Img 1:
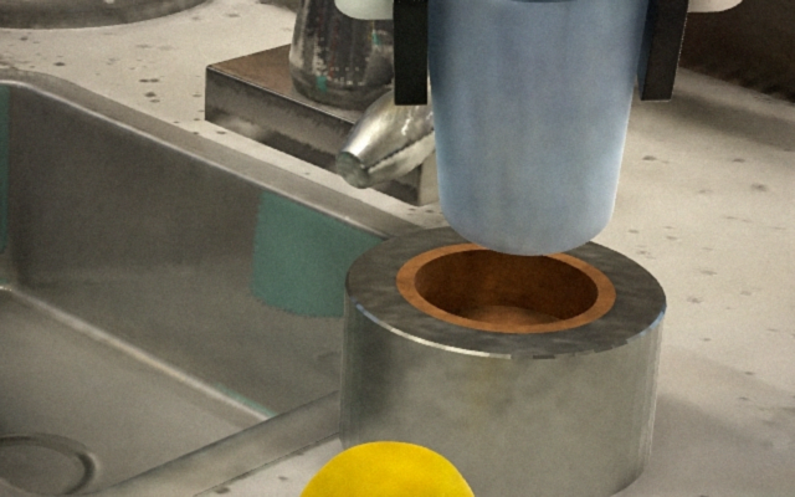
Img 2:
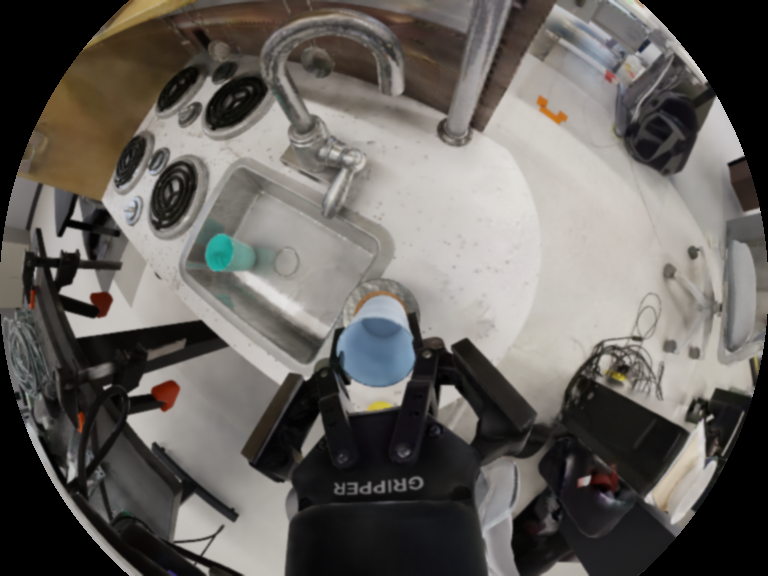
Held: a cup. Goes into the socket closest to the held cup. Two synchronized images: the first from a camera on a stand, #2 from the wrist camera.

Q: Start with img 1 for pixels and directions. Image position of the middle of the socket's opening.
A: (505,285)

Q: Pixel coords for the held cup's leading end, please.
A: (526,205)

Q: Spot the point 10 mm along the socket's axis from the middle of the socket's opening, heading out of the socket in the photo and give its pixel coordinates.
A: (509,244)

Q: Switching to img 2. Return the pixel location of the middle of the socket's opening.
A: (380,317)

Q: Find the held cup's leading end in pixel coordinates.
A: (382,317)

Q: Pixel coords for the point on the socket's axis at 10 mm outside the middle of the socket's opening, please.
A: (380,318)

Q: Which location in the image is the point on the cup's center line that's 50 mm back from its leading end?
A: (378,342)

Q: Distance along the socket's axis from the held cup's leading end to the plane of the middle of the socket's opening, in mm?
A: 18.6 mm

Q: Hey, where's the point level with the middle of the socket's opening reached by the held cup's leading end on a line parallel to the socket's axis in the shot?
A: (383,315)

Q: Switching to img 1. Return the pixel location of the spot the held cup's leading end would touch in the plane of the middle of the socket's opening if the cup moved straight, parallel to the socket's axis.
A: (520,283)

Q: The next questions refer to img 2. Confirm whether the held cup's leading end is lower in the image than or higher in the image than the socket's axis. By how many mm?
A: Higher, 2.4 mm

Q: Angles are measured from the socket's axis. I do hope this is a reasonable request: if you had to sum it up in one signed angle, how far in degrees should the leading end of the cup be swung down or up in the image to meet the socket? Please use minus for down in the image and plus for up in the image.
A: -14°

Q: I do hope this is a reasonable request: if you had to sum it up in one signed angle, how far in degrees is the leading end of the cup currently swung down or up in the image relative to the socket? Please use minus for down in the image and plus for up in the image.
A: +14°

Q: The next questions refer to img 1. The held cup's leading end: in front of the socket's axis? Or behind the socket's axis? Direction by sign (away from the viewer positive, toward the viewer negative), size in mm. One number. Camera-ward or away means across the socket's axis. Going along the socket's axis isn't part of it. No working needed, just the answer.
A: 2.0

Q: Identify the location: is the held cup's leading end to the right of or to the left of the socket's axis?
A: Right

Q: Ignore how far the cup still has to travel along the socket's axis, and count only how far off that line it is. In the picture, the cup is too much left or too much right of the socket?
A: Too much right
